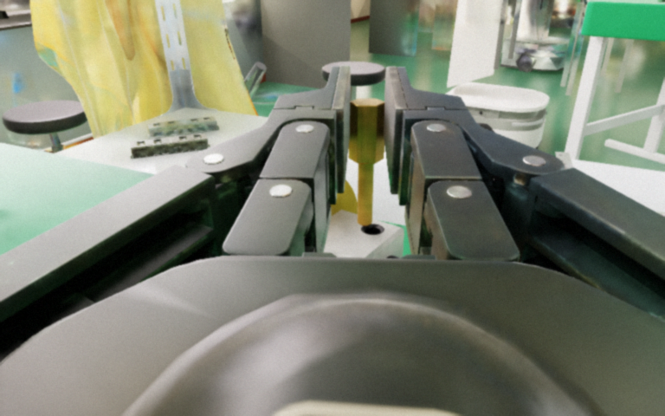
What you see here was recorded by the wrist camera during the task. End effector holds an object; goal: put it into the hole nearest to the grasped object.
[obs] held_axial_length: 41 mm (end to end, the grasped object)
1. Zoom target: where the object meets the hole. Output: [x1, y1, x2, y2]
[300, 150, 420, 270]
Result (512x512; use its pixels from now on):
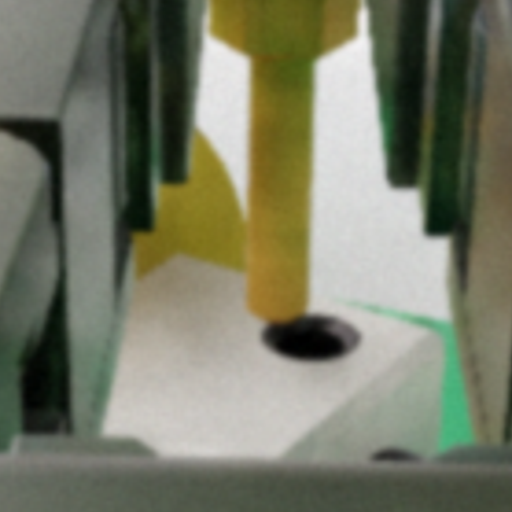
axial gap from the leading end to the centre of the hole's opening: 3 mm
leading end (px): (276, 314)
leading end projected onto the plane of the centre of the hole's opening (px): (276, 352)
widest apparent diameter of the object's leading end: 64 px
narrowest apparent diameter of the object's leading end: 28 px
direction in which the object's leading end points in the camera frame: [0.01, 0.91, 0.41]
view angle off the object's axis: 64°
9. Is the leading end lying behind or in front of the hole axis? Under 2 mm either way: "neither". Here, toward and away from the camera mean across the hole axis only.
in front
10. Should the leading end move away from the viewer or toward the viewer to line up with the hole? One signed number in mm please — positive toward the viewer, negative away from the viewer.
-3
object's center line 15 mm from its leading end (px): (281, 137)
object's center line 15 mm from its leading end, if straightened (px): (279, 139)
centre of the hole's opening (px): (310, 337)
